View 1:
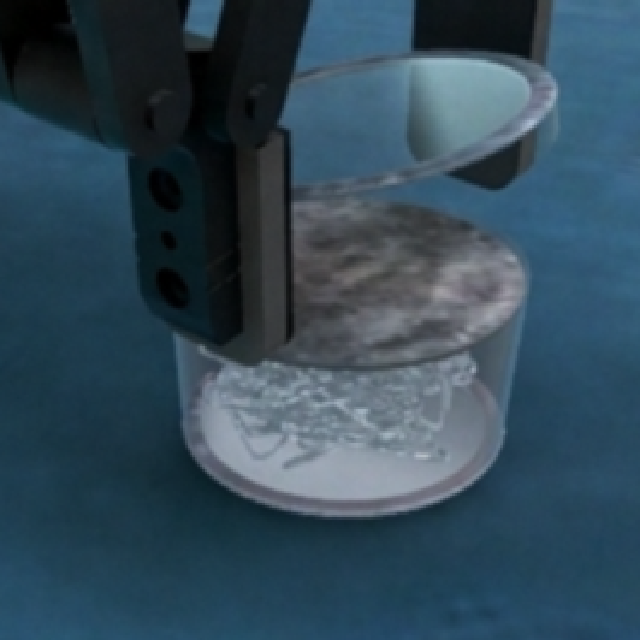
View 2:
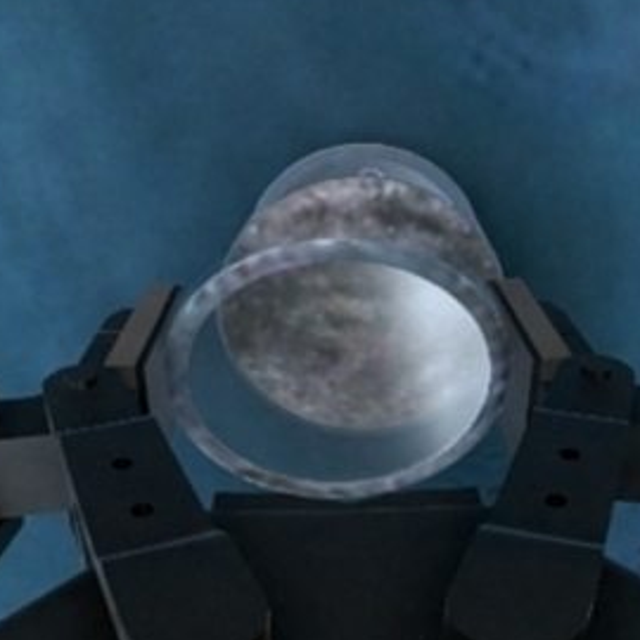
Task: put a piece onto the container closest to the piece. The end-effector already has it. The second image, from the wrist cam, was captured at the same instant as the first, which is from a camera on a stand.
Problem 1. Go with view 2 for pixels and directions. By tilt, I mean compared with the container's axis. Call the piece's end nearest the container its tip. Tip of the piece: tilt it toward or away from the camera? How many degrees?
Away, 10°

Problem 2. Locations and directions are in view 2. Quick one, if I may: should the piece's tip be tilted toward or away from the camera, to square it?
Away

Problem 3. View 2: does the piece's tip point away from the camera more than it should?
no

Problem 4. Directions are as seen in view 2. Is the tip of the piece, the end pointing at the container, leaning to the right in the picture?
No

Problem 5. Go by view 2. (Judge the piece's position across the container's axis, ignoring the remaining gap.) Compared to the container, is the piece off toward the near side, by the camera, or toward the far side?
Toward the far side, 1.2 mm.

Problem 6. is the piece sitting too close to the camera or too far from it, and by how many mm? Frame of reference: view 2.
too far from the camera, 1.2 mm

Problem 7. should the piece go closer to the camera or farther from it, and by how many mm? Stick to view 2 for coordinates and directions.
closer to the camera, 1.2 mm

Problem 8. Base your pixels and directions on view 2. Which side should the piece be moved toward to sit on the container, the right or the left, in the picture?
right

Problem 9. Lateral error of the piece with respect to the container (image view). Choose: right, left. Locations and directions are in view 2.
Left
